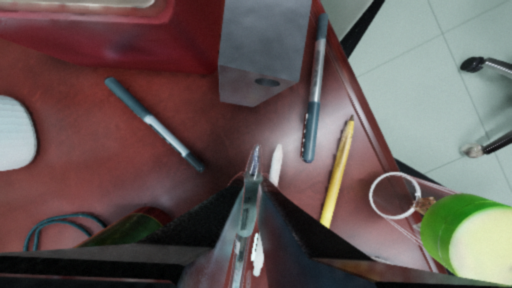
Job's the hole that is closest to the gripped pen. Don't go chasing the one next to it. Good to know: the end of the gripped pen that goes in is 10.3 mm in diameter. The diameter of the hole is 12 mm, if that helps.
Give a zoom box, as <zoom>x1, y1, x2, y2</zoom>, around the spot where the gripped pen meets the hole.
<zoom>200, 40, 380, 220</zoom>
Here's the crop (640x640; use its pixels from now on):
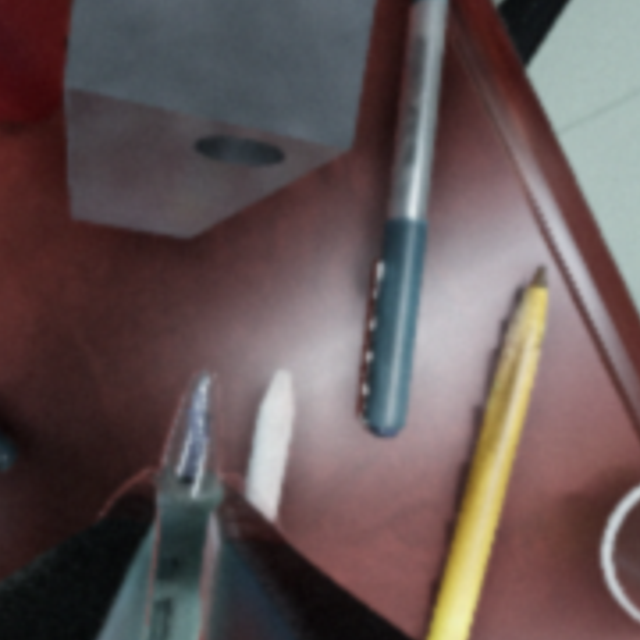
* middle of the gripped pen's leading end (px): [205, 371]
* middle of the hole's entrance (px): [239, 152]
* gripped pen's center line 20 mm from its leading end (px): [186, 497]
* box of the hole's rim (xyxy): [193, 136, 285, 166]
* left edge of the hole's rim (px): [193, 145]
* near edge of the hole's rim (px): [241, 137]
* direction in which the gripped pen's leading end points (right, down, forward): [0.14, -0.93, -0.35]
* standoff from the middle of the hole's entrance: 29 mm
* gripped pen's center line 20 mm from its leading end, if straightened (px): [185, 514]
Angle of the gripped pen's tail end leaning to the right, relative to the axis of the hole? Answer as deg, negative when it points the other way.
-1
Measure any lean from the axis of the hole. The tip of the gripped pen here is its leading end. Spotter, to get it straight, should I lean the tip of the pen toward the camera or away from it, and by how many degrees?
Away from the camera, 16°
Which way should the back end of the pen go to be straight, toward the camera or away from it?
Toward the camera, by 16°.
